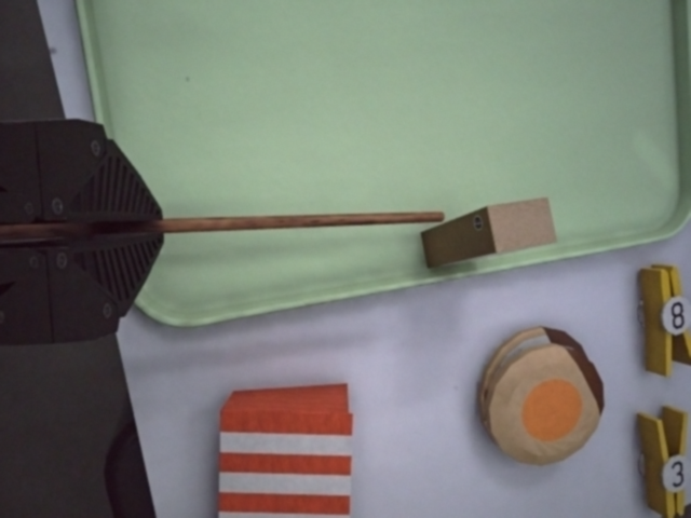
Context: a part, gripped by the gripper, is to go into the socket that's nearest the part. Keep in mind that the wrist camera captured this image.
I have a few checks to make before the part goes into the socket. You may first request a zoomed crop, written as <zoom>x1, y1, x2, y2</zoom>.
<zoom>400, 130, 530, 260</zoom>
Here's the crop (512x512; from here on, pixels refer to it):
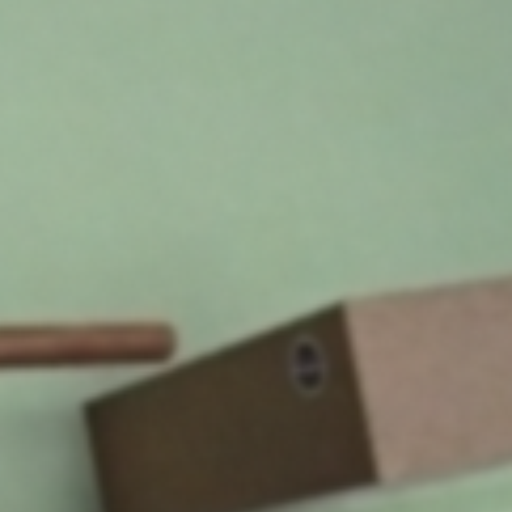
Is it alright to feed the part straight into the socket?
Not yet. Tilt the part's back end 6° toward the bottom of the picture, pivoting on its leading end. Move the part 5.4 mm toward the bottom of the picture and 8.0 mm toward the viewer. Then slide it straight in.
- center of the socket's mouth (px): (307, 366)
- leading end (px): (169, 342)
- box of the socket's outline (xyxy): [293, 341, 321, 391]
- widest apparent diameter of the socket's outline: 50 px
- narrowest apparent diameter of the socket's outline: 28 px
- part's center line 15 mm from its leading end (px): (59, 345)
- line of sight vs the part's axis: 61°
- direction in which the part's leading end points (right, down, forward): [0.95, -0.06, 0.32]
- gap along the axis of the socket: 13.7 mm
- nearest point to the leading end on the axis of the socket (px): (208, 381)
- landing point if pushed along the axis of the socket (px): (266, 327)
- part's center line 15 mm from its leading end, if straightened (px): (59, 358)
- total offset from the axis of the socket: 9.6 mm
